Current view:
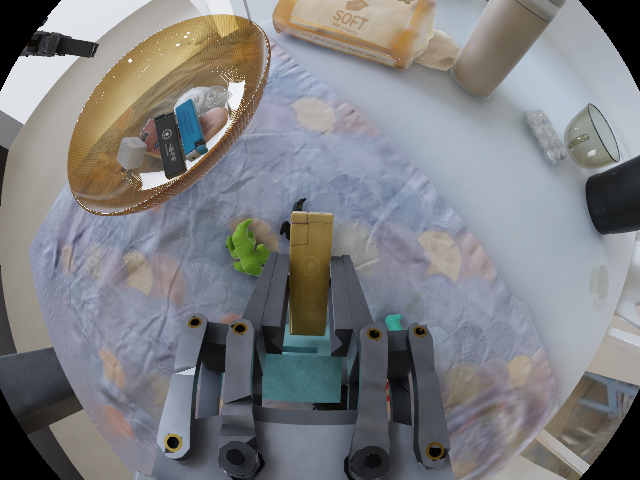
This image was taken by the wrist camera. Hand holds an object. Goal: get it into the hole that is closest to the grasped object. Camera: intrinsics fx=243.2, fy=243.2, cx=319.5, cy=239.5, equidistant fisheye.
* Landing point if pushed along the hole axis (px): (307, 343)
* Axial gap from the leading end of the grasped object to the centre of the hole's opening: 8.0 mm
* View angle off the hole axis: 72 degrees
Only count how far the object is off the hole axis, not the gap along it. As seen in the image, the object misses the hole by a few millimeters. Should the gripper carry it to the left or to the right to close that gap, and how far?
To the left, 5.4 mm
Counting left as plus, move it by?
5.4 mm
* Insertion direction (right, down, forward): [-0.02, 0.99, -0.14]
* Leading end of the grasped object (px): (307, 332)
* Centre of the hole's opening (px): (298, 349)
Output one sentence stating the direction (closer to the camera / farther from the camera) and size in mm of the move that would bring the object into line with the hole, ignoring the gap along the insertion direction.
Move it 15.0 mm closer to the camera.
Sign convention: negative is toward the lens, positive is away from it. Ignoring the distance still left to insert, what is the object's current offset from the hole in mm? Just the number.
15.0
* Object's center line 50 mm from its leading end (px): (310, 262)
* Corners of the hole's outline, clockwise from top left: (280, 345), (319, 347), (318, 353), (277, 351)
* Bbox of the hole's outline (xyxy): [277, 345, 319, 353]
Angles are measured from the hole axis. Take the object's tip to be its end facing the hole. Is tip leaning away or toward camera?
away
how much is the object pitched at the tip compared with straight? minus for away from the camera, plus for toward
-21°
